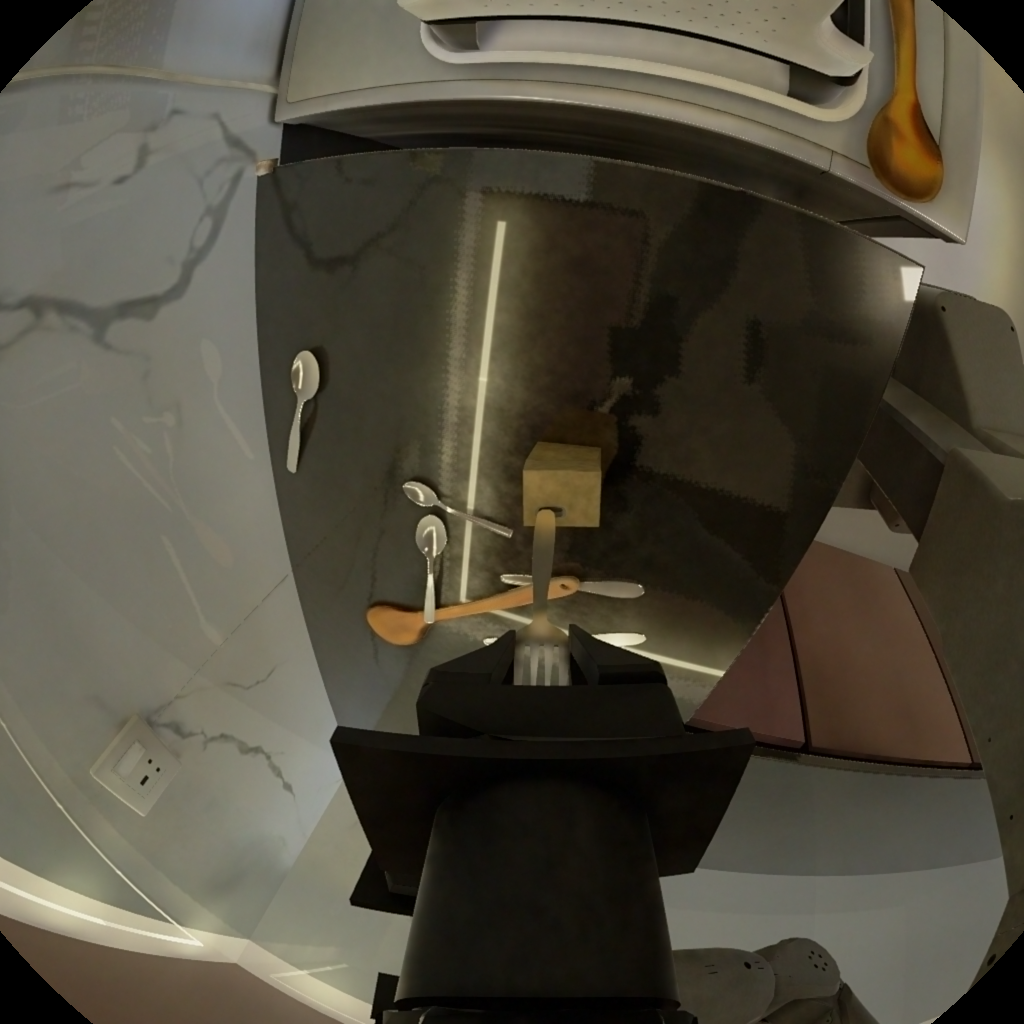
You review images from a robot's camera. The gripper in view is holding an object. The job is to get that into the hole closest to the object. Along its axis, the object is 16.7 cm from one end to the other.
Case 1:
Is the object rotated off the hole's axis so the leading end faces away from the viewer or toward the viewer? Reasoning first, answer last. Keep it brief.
Leading end at (546, 510)
50 mm back along its center line: (544, 552)
If it were straight, that would be at (545, 535)
The difference has a component of 17.3 px away from the viewer
At about 1.59 px/mm, that's 17.3 / 1.59 = 10.9 mm
Its rear end leans asin(10.9 / 50) = 13° that way, so its leading end points toward the viewer
=> Toward

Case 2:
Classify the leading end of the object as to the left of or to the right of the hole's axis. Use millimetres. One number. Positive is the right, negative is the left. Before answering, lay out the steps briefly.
Leading end at (546, 510), hole at (550, 512)
Gap along the axis ≈ 5.2 mm
Pushed straight in, it lands at (546, 507)
Its miss has a component of 4.5 px to the left
Scale that way ≈ 1.44 px/mm
Offset = 4.5 / 1.44 = 3.1 mm
=> -3.1

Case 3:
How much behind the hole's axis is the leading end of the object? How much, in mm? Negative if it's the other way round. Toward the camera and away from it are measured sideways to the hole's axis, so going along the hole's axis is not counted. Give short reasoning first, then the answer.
Leading end at (546, 510), hole at (550, 512)
Gap along the axis ≈ 5.2 mm
Pushed straight in, it lands at (546, 507)
Its miss has a component of 4.2 px toward the viewer
Scale that way ≈ 1.37 px/mm
Offset = 4.2 / 1.37 = 3.1 mm
=> -3.1
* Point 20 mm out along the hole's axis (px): (550, 521)
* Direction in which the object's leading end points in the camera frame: [0.08, -0.50, 0.86]
